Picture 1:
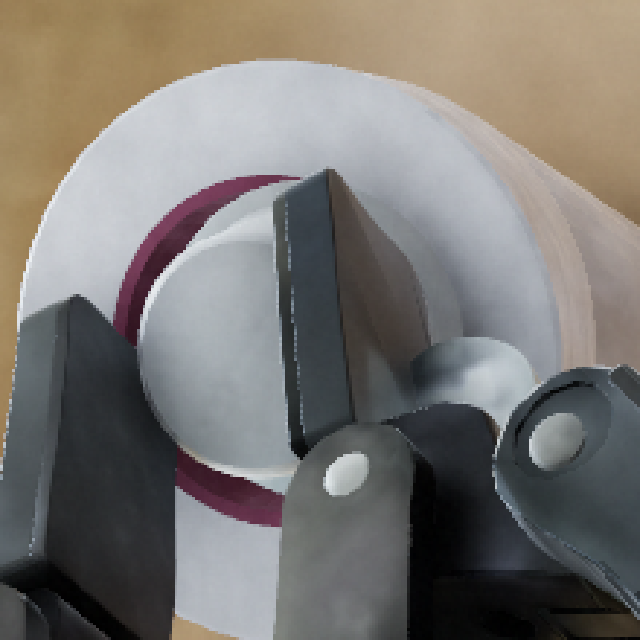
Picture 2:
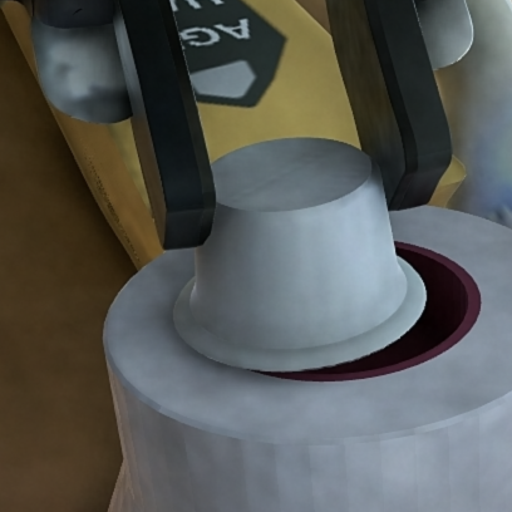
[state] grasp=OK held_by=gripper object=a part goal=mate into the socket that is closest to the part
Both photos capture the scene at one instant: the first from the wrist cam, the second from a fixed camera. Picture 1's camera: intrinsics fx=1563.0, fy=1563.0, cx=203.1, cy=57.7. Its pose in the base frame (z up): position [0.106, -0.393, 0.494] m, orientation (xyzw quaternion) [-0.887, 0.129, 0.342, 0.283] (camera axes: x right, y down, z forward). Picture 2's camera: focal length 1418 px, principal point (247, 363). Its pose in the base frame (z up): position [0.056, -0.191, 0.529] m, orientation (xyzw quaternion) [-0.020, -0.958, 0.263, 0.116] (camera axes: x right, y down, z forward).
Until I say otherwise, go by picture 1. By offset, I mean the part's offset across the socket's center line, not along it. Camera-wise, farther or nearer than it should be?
Nearer

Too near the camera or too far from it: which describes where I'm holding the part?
Too near the camera.

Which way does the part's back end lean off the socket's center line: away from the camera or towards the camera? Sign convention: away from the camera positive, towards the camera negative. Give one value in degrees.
-1
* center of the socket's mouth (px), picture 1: (269, 348)
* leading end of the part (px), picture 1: (309, 337)
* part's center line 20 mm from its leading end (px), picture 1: (253, 352)
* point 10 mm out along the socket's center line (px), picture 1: (240, 357)
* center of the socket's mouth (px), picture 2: (337, 303)
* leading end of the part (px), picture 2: (299, 304)
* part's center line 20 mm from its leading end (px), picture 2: (286, 187)
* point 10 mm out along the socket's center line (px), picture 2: (333, 246)
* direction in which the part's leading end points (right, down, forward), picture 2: [0.11, 0.84, 0.53]
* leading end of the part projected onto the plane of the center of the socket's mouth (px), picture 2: (299, 308)
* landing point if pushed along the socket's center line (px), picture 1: (311, 336)
